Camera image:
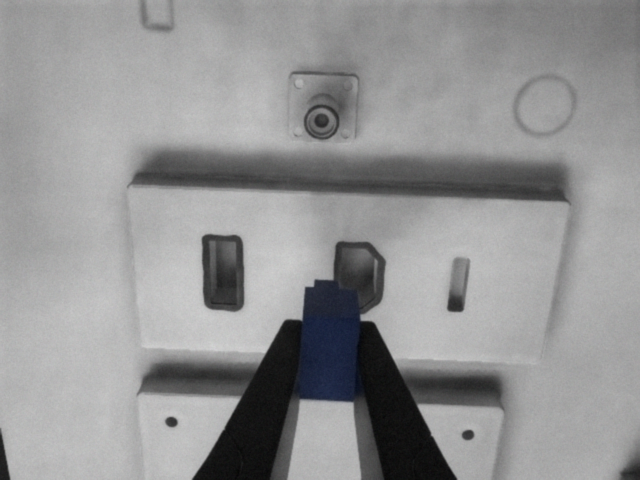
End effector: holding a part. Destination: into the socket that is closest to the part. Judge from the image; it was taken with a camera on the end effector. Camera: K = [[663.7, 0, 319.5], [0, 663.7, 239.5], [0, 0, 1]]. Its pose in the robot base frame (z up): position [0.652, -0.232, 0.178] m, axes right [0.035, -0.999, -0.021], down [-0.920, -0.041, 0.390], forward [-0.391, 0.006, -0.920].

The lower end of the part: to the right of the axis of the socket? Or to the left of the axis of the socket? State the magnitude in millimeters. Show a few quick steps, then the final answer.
Leading end at [328, 309], socket at [358, 279]
Gap along the axis ≈ 13.2 mm
Pushed straight in, it lands at [329, 286]
Its miss has a component of 29.6 px to the left
Scale that way ≈ 3.64 px/mm
Offset = 29.6 / 3.64 = 8.1 mm
=> left, 8.1 mm

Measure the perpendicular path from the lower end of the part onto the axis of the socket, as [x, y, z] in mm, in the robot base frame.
[2.5, -8.0, 0.0]

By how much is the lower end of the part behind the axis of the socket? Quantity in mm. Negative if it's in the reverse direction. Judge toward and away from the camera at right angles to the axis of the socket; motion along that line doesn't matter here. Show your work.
Leading end at [328, 309], socket at [358, 279]
Gap along the axis ≈ 13.2 mm
Pushed straight in, it lands at [329, 286]
Its miss has a component of 6.2 px away from the viewer
Scale that way ≈ 3.25 px/mm
Offset = 6.2 / 3.25 = 1.9 mm
=> 1.9

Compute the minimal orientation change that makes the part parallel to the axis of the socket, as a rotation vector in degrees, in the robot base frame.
[0, -4, 0]

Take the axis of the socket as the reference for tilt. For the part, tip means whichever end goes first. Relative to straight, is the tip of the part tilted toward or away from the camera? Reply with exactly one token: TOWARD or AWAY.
AWAY

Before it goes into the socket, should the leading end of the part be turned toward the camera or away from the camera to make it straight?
toward

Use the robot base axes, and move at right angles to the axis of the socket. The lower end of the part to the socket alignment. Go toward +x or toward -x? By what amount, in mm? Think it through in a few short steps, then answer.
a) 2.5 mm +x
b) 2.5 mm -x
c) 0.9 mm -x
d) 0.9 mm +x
Move to the right ≈ 8.1 mm, along [0.07, -1.00, 0.00]
Move away from the viewer ≈ -1.9 mm, along [-1.00, -0.07, 0.00]
x: 8.1 × 0.07 + -1.9 × -1.0 = 2.5 mm
=> a

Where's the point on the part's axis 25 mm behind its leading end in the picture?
[328, 356]

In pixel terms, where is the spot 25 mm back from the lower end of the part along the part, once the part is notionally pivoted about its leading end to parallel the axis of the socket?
[327, 364]
